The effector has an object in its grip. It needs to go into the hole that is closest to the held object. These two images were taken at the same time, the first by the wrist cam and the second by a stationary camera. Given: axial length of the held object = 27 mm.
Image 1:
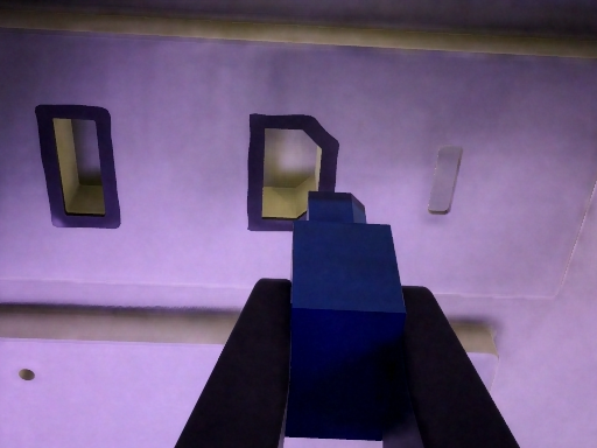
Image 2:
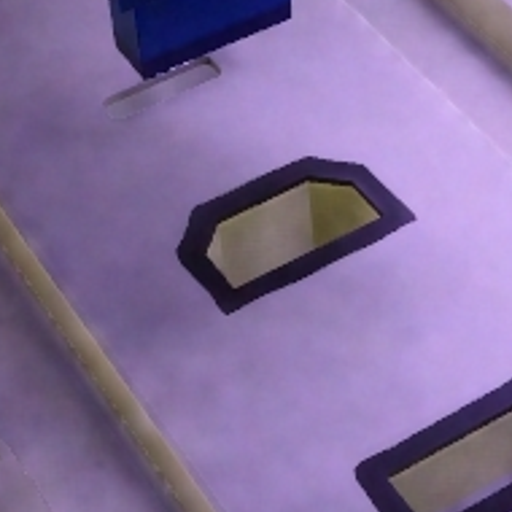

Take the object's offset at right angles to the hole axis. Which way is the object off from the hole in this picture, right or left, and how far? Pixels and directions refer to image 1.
Right, 5.9 mm

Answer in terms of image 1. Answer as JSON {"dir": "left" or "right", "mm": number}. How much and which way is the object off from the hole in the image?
{"dir": "right", "mm": 5.9}

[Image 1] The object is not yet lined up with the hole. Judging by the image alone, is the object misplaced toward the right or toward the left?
Toward the right

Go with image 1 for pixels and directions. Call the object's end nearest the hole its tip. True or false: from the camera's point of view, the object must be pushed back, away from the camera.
True

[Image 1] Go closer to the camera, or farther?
Farther.
